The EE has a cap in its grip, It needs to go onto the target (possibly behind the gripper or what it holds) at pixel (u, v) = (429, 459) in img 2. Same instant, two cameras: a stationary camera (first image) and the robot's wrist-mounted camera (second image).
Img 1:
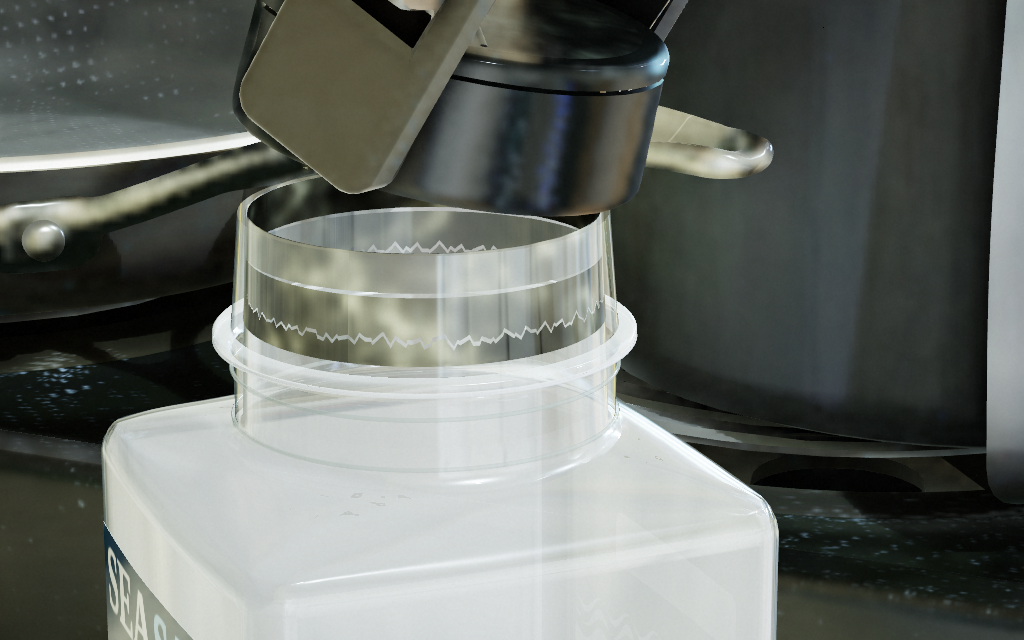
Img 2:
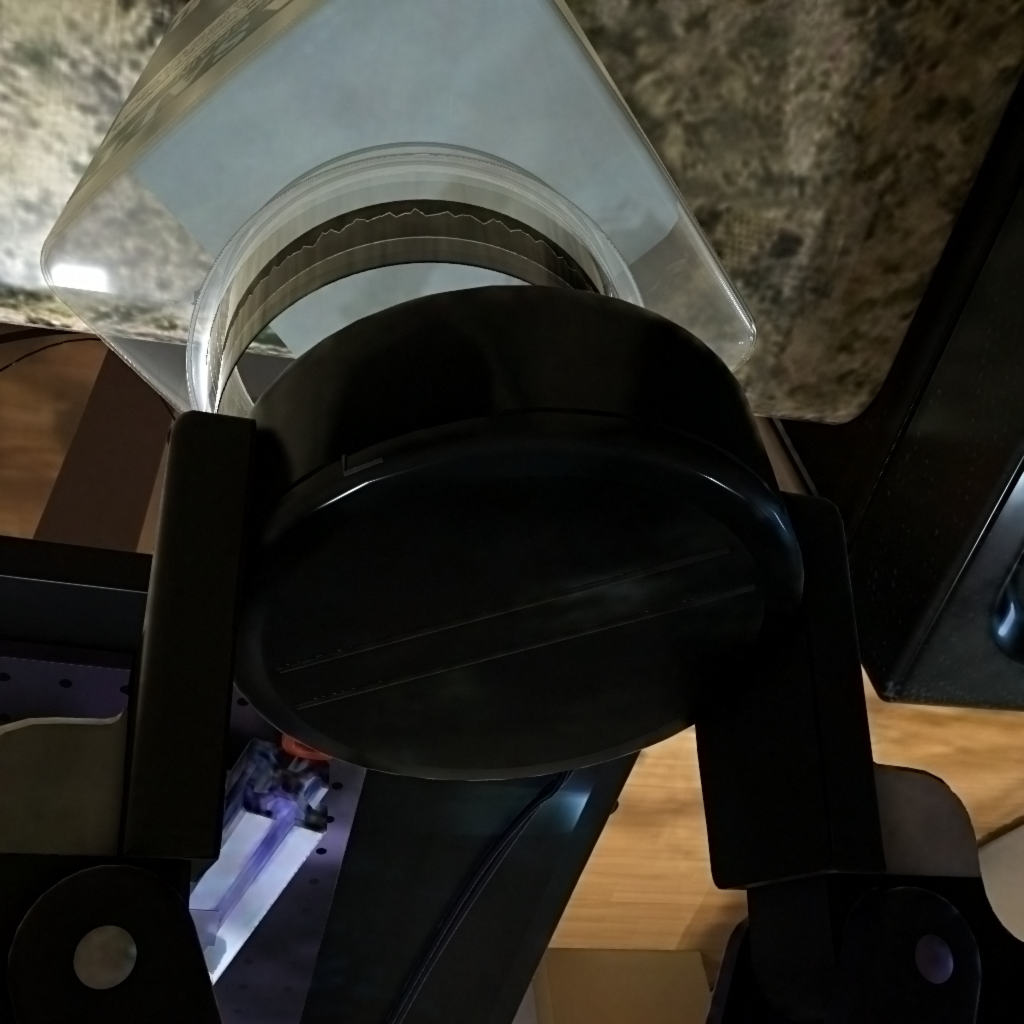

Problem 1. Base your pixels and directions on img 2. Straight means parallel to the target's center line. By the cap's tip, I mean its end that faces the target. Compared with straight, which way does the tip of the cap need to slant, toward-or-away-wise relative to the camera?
Away from the camera
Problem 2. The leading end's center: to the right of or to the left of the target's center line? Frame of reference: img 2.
right
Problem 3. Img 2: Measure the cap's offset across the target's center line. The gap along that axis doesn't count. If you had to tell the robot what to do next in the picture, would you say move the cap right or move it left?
I'd say move it left.
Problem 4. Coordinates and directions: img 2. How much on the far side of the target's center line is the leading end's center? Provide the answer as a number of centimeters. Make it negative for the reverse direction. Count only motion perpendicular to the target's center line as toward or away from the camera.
+0.05
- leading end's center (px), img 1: (435, 145)
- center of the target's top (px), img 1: (423, 208)
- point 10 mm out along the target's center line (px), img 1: (423, 133)
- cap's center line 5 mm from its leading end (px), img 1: (443, 109)
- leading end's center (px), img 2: (497, 492)
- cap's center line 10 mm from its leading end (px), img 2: (506, 567)
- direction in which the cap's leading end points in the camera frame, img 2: [-0.10, -0.75, 0.65]
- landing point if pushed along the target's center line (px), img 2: (491, 455)
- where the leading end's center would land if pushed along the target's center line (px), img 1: (436, 196)
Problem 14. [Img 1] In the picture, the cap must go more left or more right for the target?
More left
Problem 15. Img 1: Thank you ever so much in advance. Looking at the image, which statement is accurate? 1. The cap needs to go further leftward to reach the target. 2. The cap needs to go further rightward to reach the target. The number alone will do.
1
